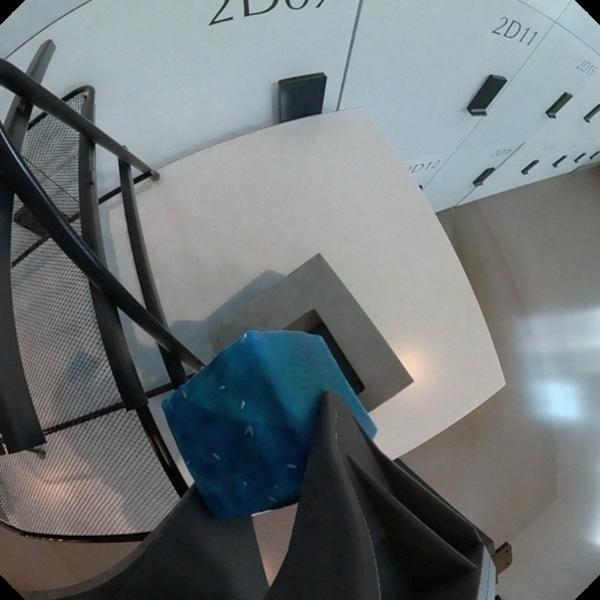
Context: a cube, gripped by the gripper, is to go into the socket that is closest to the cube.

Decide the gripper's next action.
Swing the cube's tail end 12.1° toward the top of the picture and 7.2° nearer to the camera, pivoting on its leading end. Twist it 2.7° anticlockwise, as seen from its tail end. Move the cube 19.0 mm toward the top of the picture and 12.6 mm further from the camera. Then guide it straight in.
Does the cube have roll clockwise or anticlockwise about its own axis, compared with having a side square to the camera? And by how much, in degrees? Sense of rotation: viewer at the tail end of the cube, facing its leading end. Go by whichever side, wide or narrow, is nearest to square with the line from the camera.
4.5° anticlockwise
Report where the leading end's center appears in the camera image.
[302, 409]
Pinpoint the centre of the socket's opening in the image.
[295, 374]
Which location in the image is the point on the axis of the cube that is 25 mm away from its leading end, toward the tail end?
[276, 420]
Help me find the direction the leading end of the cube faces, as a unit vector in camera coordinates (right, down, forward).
[0.45, 0.14, 0.88]
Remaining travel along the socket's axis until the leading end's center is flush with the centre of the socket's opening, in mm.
17.5 mm
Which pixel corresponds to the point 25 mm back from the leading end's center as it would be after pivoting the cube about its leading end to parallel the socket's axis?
[284, 410]
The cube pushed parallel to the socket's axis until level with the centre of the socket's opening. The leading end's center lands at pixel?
[311, 409]
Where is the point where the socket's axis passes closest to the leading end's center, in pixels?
[284, 371]
